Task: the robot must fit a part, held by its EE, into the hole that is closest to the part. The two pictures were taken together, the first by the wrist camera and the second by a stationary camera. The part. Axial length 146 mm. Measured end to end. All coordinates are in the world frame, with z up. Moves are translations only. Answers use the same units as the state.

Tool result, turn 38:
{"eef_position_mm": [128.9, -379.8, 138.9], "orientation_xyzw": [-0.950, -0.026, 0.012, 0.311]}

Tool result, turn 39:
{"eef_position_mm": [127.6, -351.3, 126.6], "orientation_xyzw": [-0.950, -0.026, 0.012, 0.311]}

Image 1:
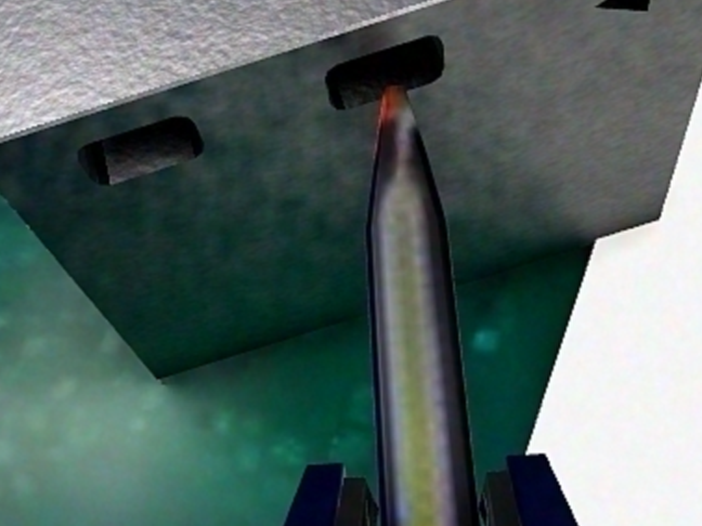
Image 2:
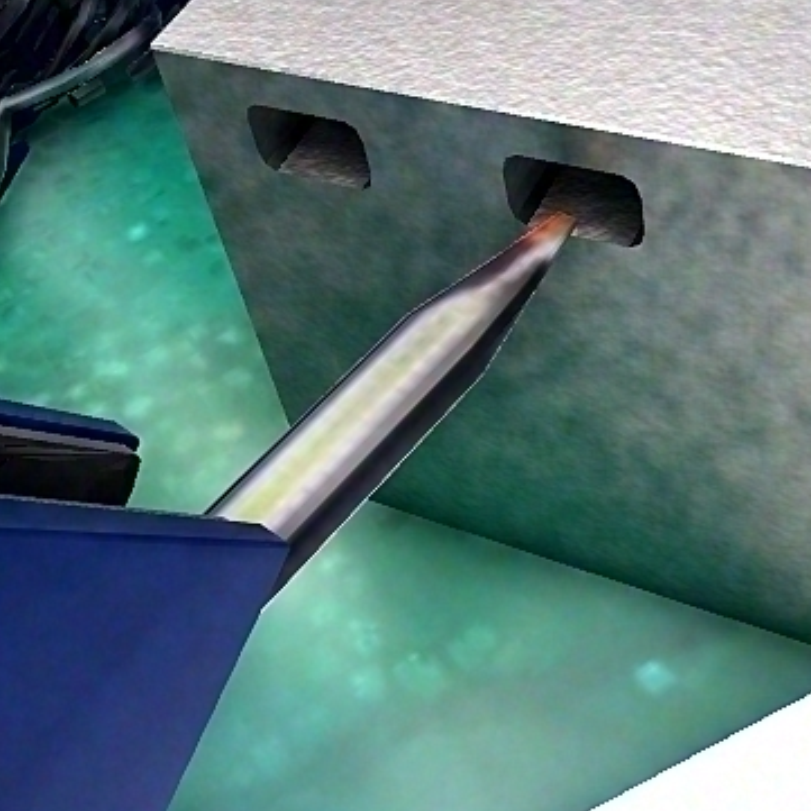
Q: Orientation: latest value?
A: [-0.950, -0.026, 0.012, 0.311]

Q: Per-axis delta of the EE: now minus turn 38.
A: [-1.3, 28.5, -12.3]
